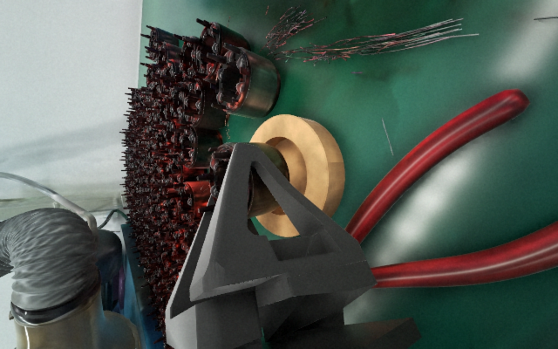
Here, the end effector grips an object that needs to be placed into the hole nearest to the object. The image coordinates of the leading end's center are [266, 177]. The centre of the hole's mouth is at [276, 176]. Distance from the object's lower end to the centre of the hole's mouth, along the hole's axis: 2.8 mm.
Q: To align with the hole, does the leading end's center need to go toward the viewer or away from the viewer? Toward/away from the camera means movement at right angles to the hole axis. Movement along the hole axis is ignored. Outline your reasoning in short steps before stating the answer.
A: Leading end at [266, 177], hole at [276, 176]
Gap along the axis ≈ 2.8 mm
Pushed straight in, it lands at [269, 177]
Its miss has a component of 6.9 px away from the viewer
Scale that way ≈ 0.93 px/mm
Offset = 6.9 / 0.93 = 7.4 mm
Final answer: Toward

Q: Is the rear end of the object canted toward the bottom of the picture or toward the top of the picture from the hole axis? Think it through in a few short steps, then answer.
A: Leading end at [266, 177]
30 mm back along its center line: [229, 182]
If it were straight, that would be at [229, 179]
The difference has a component of 3.3 px toward the bottom of the picture
At about 1.61 px/mm, that's 3.3 / 1.61 = 2.0 mm
Its rear end leans asin(2.0 / 30) = 4° that way, so its leading end points toward the top of the picture
Final answer: Down

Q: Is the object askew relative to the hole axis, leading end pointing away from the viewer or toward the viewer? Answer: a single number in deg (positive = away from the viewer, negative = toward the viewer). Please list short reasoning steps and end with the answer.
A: If it were straight, the object would be seen about 50° from end-on
It's seen about 51° from end-on
Its rear end leans 51 - 50 = 1° away from the viewer, so its leading end points toward the viewer
Final answer: -1

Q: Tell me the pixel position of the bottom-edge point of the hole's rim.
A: [278, 215]

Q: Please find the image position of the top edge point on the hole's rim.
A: [274, 137]

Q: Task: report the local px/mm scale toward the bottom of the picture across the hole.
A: 1.4

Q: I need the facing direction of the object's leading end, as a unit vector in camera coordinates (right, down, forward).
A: [0.73, -0.10, 0.68]
